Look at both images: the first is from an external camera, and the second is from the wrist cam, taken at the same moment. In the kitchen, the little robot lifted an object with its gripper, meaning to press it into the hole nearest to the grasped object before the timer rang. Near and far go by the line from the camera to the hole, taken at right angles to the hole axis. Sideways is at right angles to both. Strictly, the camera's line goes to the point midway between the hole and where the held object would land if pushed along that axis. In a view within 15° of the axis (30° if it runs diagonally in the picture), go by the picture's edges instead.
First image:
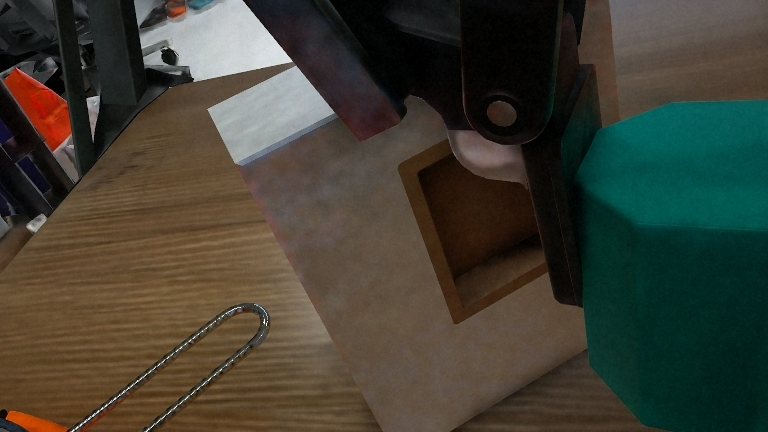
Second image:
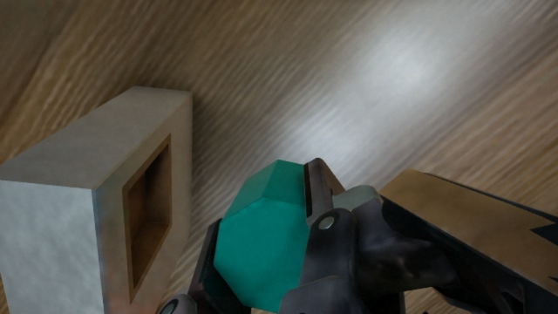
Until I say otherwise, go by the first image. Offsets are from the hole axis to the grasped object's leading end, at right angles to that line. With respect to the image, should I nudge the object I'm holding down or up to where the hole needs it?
down
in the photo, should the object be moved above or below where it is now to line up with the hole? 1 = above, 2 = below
2
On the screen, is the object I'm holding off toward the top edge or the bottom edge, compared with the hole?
top
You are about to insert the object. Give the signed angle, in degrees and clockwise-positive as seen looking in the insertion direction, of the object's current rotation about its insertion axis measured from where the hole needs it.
+6°
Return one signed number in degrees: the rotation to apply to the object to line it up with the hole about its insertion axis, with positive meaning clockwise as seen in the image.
-6
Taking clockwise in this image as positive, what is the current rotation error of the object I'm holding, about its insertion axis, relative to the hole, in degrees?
+6°
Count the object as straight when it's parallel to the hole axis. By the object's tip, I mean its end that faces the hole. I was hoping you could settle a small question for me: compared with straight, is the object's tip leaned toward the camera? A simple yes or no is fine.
No
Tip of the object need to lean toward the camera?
Yes
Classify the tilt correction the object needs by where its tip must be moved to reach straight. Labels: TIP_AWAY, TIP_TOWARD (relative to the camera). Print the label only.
TIP_TOWARD
